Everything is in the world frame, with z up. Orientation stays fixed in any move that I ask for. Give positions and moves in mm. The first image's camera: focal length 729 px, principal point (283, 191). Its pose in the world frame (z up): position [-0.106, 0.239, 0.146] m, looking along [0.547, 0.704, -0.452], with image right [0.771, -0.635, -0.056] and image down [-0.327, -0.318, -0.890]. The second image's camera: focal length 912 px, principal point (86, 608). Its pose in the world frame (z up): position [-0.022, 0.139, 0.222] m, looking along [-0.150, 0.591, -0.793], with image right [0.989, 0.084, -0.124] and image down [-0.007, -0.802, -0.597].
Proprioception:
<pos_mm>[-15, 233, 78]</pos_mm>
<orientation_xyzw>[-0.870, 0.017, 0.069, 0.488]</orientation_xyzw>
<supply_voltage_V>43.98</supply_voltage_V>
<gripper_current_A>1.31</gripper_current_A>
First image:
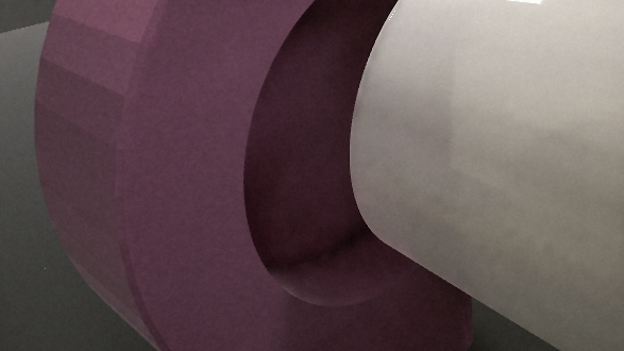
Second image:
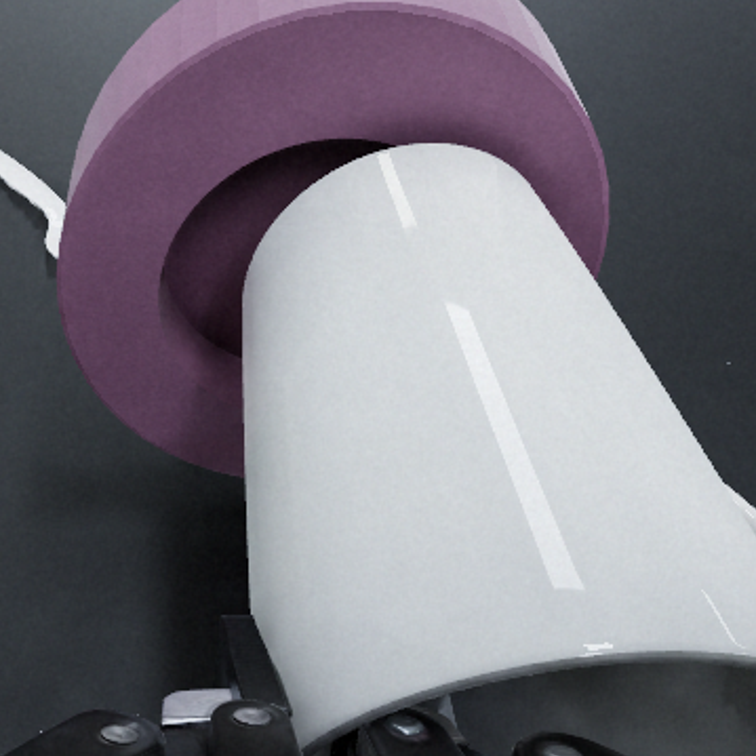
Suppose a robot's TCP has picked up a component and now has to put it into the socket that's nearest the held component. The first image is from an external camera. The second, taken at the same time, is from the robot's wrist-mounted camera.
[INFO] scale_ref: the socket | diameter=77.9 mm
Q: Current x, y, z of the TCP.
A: [-15, 233, 78]
